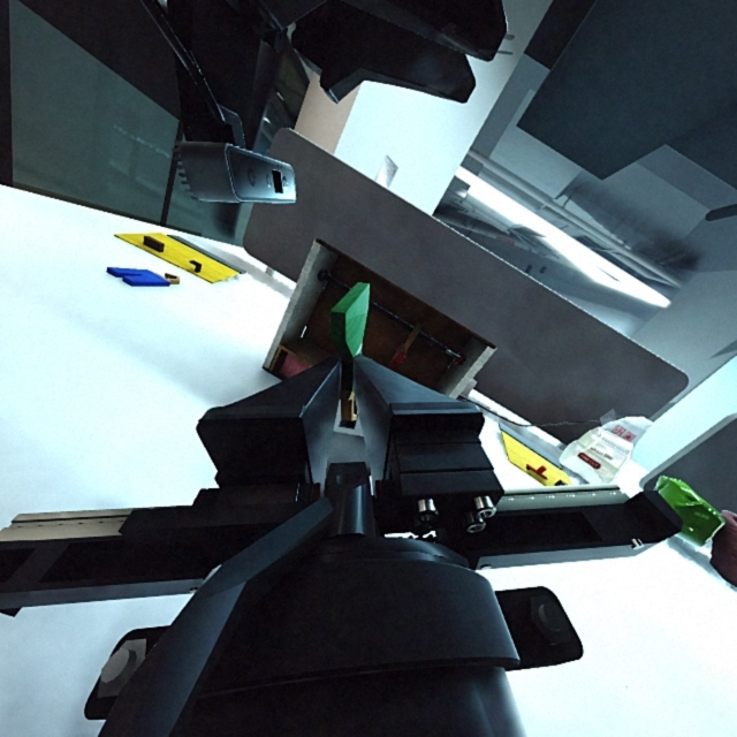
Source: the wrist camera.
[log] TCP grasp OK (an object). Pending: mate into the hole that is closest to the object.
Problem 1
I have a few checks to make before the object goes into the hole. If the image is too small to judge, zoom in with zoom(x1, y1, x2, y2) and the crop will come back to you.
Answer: zoom(270, 310, 460, 500)
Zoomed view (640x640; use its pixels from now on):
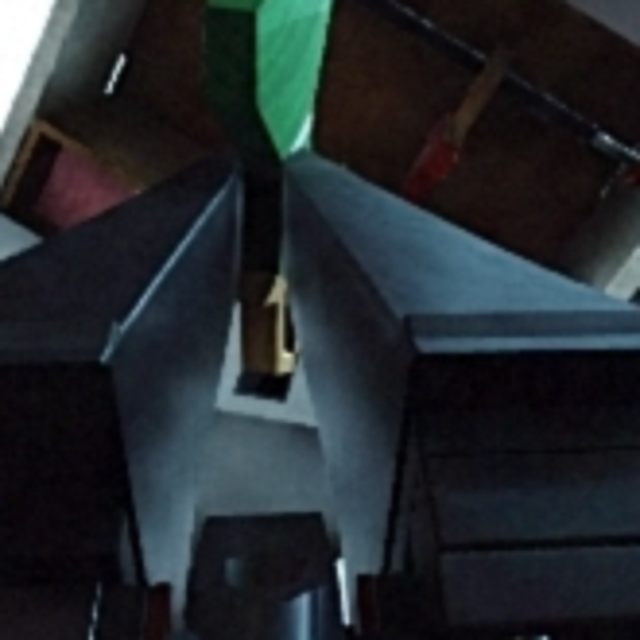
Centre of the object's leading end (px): (276, 368)
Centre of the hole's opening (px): (275, 349)
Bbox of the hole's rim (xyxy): [236, 306, 310, 397]
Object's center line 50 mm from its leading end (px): (277, 161)
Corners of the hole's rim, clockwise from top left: (268, 306), (310, 313), (283, 397), (236, 388)
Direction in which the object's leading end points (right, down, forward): [-0.05, 0.81, 0.58]
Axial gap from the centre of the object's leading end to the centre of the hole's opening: 5.8 mm
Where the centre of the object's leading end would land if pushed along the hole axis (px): (276, 388)
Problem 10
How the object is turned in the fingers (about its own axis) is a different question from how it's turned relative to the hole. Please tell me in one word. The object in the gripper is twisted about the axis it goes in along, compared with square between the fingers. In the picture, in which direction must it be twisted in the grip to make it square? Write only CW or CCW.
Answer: CCW
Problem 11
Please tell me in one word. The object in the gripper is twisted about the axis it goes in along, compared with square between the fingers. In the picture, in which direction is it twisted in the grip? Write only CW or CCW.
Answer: CW
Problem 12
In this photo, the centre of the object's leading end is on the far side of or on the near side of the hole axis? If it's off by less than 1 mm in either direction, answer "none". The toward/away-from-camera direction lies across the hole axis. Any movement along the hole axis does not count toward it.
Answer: Near side
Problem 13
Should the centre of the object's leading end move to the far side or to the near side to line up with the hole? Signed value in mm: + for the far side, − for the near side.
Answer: 11.2
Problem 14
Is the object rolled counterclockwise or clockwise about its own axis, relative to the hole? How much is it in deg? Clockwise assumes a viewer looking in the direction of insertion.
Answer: Clockwise, 2°
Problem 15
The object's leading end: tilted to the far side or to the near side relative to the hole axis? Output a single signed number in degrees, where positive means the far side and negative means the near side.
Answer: 1
